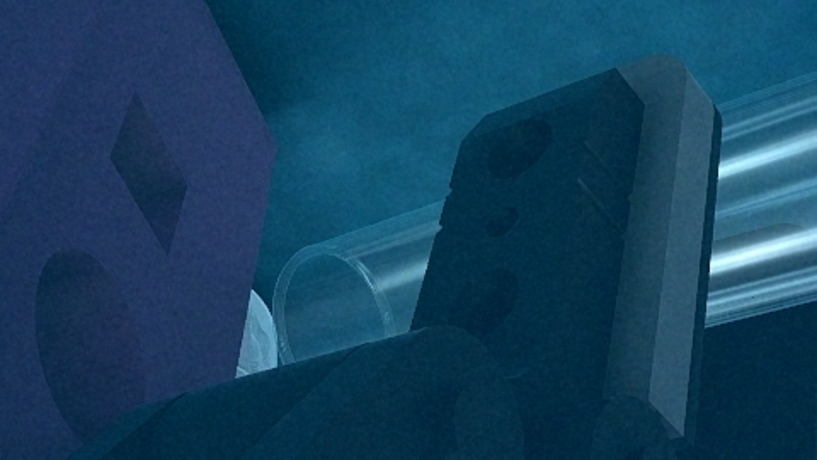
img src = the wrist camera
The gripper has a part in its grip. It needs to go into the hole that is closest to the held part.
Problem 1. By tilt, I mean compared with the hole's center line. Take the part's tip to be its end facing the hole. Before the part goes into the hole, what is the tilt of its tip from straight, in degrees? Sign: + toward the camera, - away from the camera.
-24°
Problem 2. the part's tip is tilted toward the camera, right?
no
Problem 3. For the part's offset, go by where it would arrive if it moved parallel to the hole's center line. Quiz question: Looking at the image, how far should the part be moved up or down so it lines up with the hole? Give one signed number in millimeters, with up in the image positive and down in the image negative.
+5.2 mm
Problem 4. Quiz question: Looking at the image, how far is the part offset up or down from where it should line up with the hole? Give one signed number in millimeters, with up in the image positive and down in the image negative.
-5.2 mm
